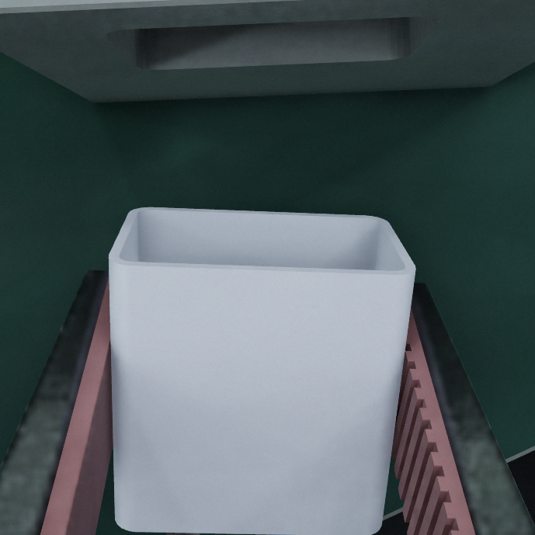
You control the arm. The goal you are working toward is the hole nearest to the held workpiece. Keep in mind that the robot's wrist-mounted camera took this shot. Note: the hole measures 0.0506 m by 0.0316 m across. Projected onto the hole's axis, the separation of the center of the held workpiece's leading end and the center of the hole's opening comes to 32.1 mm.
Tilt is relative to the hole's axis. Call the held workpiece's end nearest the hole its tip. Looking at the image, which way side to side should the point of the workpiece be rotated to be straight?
Left

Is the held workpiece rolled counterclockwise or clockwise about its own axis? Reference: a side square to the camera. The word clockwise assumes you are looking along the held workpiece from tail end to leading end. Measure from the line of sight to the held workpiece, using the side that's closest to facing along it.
clockwise

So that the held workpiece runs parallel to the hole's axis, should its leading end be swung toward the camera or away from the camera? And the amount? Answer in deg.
away, 17°

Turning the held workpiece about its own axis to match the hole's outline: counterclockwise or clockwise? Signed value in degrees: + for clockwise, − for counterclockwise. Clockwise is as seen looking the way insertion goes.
-3

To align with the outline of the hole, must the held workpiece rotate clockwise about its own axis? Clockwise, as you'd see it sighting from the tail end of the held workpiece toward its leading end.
no

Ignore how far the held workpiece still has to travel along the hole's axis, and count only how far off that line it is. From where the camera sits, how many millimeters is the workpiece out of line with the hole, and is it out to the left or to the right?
3 mm, to the left

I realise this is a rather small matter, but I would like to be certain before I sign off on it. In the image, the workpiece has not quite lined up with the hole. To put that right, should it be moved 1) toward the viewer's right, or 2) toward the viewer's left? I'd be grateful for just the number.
1
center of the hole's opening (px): (272, 46)
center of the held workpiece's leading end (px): (261, 237)
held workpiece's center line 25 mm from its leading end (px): (254, 366)
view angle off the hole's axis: 78°
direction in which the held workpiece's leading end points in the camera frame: [0.05, -0.94, -0.34]
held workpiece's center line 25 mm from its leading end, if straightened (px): (266, 382)
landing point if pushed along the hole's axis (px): (254, 47)
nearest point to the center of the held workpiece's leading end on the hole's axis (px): (278, 236)
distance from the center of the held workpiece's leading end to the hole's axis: 3 mm
